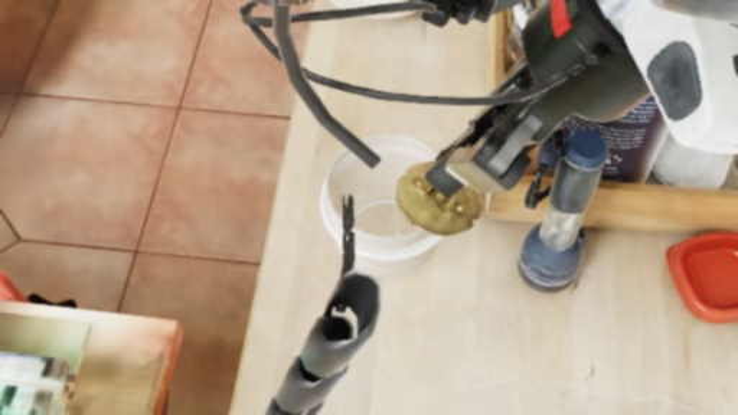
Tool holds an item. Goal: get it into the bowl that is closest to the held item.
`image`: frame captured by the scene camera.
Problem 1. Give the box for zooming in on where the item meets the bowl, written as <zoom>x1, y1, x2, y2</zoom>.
<zoom>280, 0, 610, 330</zoom>
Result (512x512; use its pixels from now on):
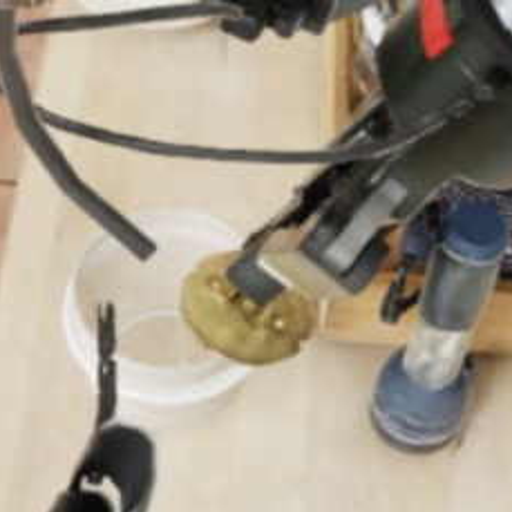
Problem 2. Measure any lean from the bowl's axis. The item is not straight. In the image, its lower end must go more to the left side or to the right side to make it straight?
right
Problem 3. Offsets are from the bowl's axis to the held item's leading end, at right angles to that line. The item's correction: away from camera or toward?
Away from the camera.
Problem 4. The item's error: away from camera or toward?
Toward the camera.
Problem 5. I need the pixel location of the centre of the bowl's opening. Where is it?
(168, 286)
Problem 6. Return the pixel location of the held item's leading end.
(247, 308)
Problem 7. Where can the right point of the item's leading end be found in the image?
(314, 319)
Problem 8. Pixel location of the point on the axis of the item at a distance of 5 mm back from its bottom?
(249, 301)
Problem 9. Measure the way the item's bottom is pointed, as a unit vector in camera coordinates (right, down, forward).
[-0.16, 0.55, 0.82]
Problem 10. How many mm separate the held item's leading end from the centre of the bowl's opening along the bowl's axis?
5.8 mm
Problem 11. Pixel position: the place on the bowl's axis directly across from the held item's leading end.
(169, 279)
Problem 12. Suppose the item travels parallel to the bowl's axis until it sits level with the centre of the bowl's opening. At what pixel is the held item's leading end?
(246, 315)
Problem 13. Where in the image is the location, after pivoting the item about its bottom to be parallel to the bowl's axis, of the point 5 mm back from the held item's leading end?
(247, 301)
